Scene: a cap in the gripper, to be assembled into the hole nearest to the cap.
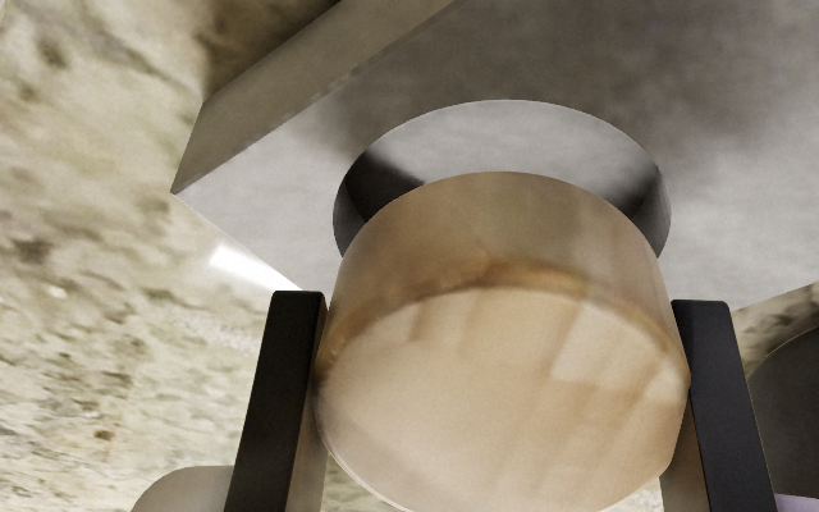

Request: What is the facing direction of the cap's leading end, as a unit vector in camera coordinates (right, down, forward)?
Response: [0.08, -0.60, 0.80]
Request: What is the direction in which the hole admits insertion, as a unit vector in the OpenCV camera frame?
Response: [0.06, -0.75, 0.66]
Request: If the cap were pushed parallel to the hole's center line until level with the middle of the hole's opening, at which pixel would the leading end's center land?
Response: (494, 244)
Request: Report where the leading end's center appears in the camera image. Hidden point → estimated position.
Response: (496, 308)
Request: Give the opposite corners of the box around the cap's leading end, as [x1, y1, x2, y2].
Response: [336, 168, 663, 417]
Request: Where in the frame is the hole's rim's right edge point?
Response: (669, 229)
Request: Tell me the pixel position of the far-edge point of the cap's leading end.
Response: (498, 417)
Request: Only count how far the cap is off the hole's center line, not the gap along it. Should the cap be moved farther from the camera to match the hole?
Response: No
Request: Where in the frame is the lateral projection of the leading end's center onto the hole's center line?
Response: (500, 298)
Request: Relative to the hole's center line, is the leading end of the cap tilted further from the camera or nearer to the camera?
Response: Further
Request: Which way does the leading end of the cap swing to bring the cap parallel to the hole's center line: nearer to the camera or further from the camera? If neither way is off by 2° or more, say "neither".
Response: Nearer
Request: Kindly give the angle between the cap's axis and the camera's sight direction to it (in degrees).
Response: 41°
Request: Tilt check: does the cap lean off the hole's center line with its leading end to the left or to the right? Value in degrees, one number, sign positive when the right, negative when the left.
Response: 1
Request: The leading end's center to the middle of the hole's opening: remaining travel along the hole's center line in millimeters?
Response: 13.1 mm
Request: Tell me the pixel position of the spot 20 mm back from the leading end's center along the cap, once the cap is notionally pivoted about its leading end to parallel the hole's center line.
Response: (498, 425)
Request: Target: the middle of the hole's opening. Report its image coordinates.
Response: (498, 234)
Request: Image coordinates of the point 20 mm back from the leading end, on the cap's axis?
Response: (496, 407)
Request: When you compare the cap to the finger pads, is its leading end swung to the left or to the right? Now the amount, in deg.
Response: 0°
